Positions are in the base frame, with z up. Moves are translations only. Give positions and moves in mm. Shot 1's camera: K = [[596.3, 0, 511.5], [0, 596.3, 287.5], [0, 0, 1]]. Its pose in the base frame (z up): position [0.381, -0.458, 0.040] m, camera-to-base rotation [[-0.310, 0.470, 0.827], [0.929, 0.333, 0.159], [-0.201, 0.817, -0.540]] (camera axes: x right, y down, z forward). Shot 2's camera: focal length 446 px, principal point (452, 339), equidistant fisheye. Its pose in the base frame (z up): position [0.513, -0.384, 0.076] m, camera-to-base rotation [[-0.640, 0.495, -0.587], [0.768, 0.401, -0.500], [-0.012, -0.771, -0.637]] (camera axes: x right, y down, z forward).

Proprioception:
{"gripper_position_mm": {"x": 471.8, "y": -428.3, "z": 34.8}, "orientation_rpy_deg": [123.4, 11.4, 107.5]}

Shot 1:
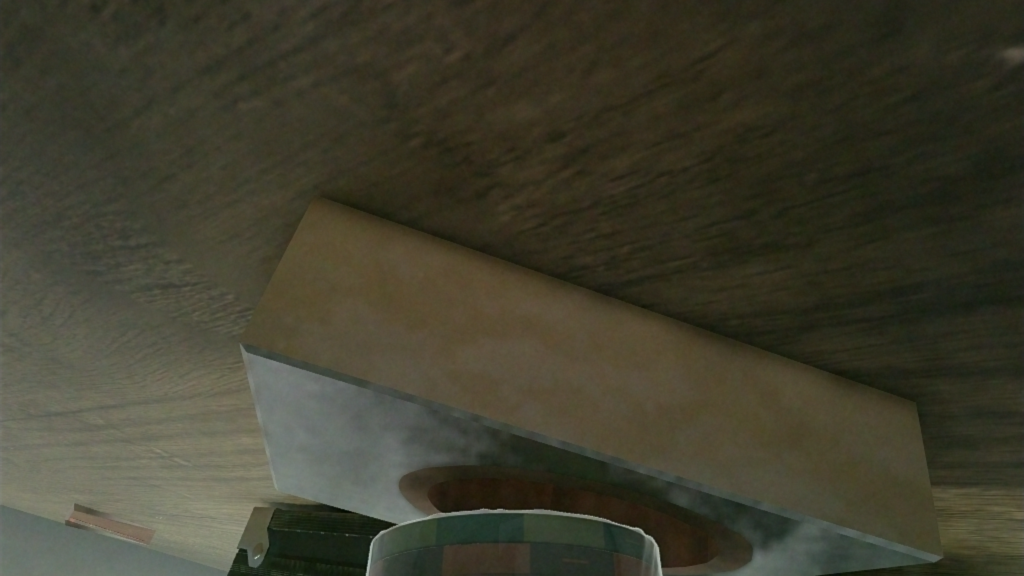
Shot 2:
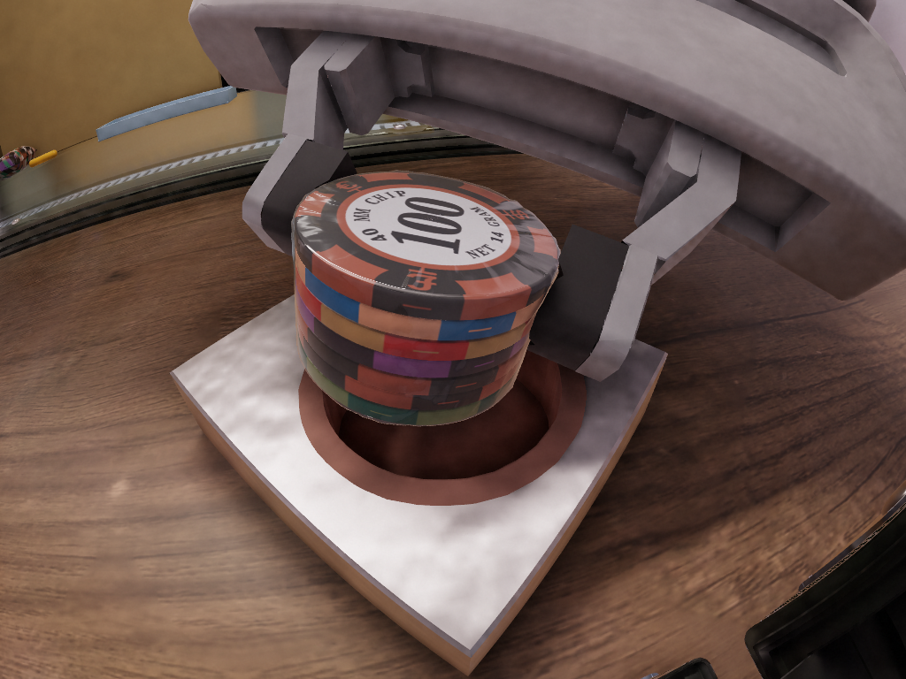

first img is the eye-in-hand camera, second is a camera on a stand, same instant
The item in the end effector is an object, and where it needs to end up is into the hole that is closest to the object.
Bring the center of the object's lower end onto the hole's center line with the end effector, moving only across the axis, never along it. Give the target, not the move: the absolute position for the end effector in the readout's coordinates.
{"x": 471.8, "y": -420.6, "z": 34.8}

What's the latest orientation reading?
[123.4, 11.4, 107.5]

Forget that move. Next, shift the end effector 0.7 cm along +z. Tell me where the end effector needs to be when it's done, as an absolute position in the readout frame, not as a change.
{"x": 471.8, "y": -428.3, "z": 41.8}
